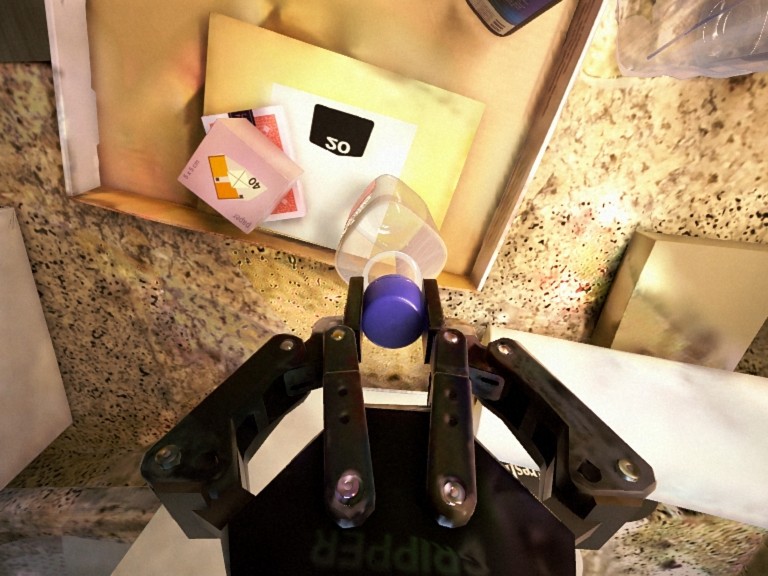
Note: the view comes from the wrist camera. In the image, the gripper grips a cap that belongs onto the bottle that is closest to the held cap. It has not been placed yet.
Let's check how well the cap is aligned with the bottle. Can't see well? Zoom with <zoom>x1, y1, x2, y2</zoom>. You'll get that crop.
<zoom>360, 250, 460, 350</zoom>
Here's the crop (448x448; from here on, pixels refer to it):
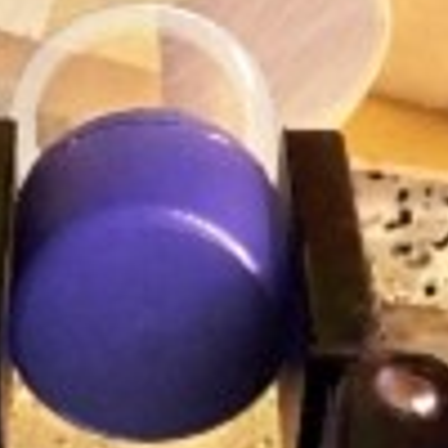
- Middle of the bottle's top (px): (143, 195)
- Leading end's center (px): (146, 222)
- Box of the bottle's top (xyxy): [44, 104, 242, 281]
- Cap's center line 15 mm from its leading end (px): (147, 298)
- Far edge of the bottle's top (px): (146, 283)
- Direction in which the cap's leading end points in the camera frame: [0.01, -0.49, 0.87]
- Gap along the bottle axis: 8.3 mm
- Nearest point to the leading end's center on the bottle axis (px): (144, 228)
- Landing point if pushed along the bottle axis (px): (145, 188)

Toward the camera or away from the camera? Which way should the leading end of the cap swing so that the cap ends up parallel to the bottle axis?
Away

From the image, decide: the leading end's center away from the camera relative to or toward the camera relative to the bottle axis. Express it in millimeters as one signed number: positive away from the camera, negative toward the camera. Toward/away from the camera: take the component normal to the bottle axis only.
-0.8
